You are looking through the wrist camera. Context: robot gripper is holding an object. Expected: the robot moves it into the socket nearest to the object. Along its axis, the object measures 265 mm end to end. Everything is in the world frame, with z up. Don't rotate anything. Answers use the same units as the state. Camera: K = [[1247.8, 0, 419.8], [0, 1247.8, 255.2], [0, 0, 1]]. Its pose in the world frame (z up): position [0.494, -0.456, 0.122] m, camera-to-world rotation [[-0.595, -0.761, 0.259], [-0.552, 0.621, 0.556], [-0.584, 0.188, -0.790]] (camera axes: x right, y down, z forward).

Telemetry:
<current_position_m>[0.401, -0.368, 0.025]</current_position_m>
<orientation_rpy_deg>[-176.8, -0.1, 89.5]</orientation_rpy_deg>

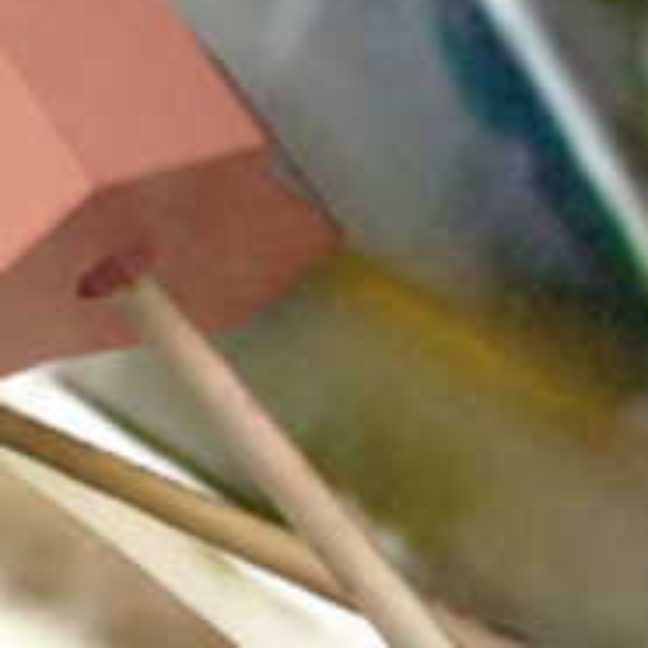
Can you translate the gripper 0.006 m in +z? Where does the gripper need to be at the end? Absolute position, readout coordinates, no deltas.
[0.401, -0.368, 0.031]
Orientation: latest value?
[-176.8, -0.1, 89.5]
